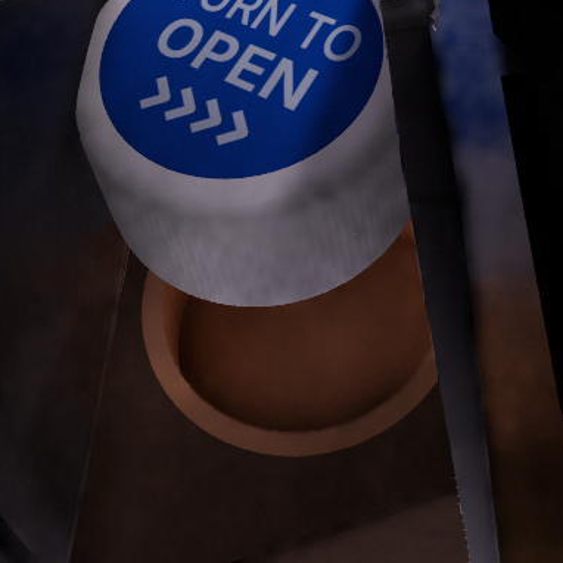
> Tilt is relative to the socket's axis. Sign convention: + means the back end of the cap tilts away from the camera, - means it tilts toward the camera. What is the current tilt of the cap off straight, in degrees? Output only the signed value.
-6
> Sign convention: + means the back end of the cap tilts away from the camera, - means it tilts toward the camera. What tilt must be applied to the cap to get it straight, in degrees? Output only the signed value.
+6
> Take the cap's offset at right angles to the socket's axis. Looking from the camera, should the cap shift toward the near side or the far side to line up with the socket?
Far side
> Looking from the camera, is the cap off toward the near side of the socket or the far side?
Near side
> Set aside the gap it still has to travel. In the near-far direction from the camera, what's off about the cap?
It's too near the camera.
